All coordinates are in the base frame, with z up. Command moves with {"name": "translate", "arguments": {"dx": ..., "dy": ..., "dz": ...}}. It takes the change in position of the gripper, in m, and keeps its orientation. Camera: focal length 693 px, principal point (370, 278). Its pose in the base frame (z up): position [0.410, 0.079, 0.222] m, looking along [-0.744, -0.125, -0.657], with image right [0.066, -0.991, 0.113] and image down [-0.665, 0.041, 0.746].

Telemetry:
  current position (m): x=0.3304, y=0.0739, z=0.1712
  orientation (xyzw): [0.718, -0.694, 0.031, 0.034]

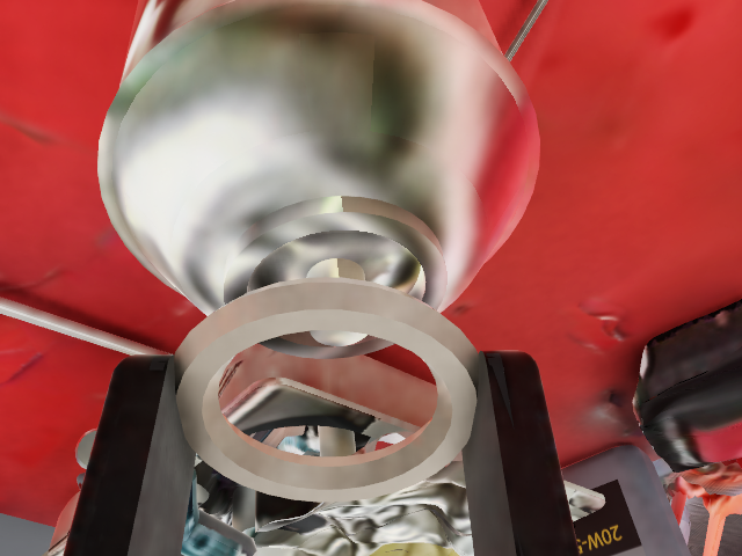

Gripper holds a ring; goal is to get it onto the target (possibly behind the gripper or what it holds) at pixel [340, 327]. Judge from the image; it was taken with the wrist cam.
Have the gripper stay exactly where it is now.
{"name": "translate", "arguments": {"dx": 0.0000, "dy": 0.0000, "dz": 0.0000}}
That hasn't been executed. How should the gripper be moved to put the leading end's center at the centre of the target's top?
{"name": "translate", "arguments": {"dx": 0.0080, "dy": -0.0016, "dz": -0.0035}}
